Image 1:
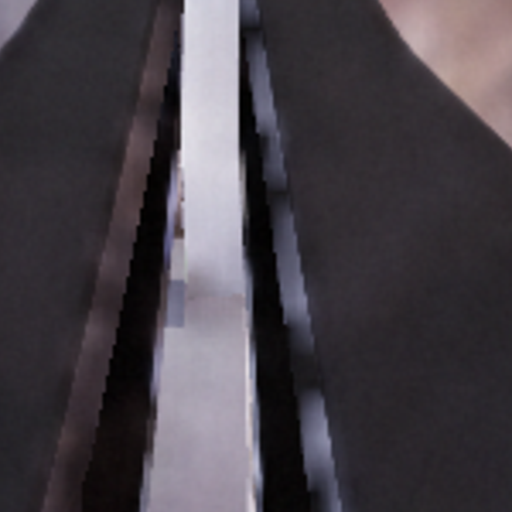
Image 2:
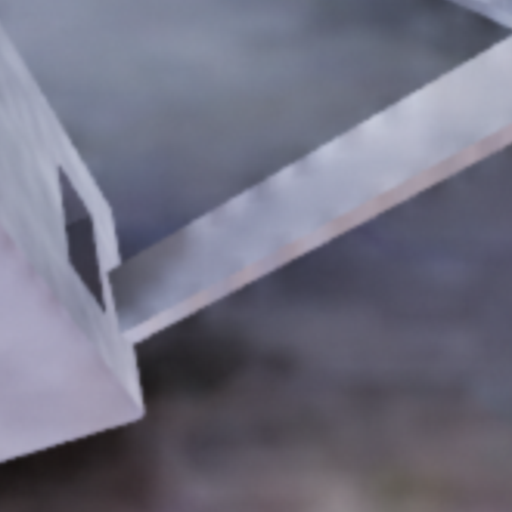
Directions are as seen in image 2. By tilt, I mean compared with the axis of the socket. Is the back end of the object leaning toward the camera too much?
Yes

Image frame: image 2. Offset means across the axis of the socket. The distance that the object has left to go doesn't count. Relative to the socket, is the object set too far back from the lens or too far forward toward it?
Too far forward toward the lens, 7 mm.

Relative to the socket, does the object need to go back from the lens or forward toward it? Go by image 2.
Back from the lens, 7 mm.

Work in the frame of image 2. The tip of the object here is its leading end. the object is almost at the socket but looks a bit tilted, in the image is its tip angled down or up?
its tip is angled down.

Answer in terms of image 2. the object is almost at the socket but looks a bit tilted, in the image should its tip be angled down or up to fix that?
its tip should be angled up.

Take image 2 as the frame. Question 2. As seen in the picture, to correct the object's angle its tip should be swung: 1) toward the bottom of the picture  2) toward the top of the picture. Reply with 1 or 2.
2

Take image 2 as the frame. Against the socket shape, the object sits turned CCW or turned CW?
CCW

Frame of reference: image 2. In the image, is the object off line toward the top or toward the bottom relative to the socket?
Toward the bottom
